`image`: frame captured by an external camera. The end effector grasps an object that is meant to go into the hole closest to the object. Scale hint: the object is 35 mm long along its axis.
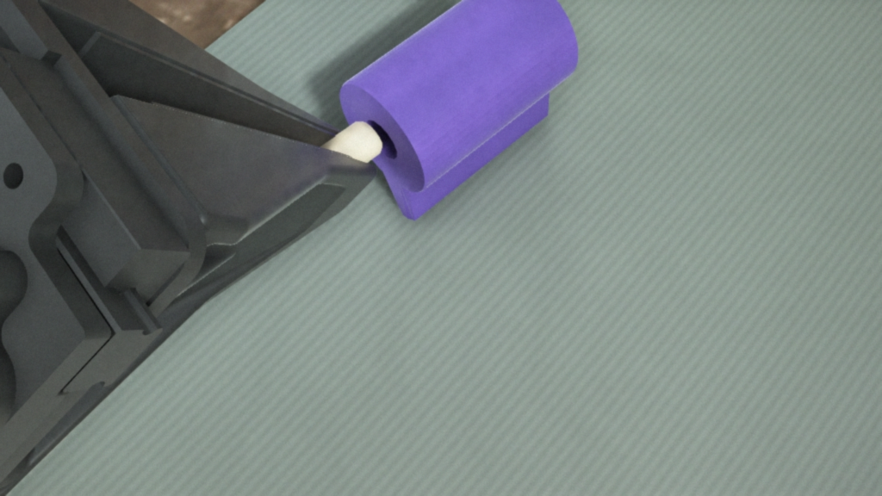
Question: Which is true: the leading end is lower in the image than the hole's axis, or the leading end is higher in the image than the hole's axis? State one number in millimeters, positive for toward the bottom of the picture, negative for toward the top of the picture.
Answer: -1.8
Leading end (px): x=373, y=134
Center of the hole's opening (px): x=381, y=139
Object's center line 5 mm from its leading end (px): x=354, y=147
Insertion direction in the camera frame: [0.74, -0.60, 0.31]
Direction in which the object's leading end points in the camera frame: [0.75, -0.59, 0.30]
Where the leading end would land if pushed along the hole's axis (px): x=375, y=132
